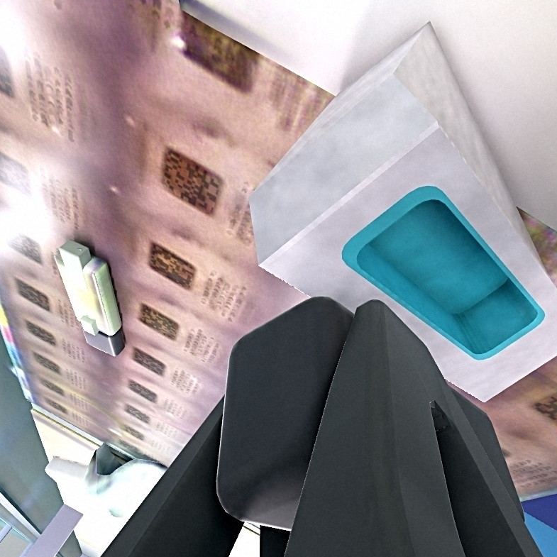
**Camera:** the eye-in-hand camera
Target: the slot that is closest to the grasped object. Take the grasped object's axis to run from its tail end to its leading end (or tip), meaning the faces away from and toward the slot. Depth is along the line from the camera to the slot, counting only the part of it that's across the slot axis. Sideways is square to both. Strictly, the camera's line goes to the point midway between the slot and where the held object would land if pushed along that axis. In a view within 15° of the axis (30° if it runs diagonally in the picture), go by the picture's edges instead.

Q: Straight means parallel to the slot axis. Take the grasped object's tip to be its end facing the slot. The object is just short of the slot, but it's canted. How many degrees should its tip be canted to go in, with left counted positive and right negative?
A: +8.7°
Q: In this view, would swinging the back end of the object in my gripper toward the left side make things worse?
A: Yes
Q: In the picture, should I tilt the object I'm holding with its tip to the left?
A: Yes
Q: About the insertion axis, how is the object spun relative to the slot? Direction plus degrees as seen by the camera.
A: CW 2.1°
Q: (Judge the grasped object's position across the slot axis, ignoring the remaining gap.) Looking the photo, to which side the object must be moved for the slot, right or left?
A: Right
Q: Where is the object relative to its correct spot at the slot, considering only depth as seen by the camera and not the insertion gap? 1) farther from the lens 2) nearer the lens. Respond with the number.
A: 2
